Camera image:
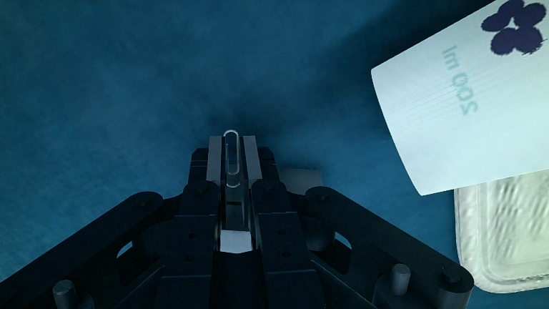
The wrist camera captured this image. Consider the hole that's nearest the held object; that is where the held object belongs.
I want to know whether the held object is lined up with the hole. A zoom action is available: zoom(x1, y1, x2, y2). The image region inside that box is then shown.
zoom(170, 110, 280, 220)
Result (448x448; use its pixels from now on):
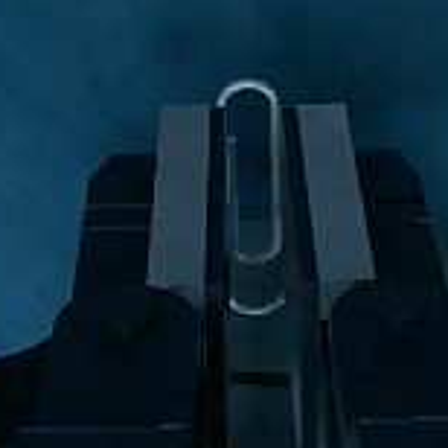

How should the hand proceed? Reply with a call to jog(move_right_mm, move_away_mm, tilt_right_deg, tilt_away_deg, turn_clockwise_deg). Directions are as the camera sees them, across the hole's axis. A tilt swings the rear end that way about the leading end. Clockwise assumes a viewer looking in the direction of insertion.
jog(0.3, -8.0, 2, -12, 8)

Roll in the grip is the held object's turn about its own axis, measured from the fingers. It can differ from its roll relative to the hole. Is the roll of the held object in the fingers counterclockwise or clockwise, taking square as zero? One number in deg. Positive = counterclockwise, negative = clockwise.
2
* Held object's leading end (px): (256, 314)
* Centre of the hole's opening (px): (257, 378)
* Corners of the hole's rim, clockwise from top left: (217, 369), (299, 374), (297, 387), (215, 382)
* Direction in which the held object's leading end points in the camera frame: [-0.03, 0.89, 0.46]
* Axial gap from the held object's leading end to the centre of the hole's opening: 2.1 mm
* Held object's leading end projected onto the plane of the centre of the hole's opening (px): (256, 328)
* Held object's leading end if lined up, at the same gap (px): (257, 364)
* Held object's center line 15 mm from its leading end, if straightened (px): (258, 210)
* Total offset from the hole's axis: 8.0 mm
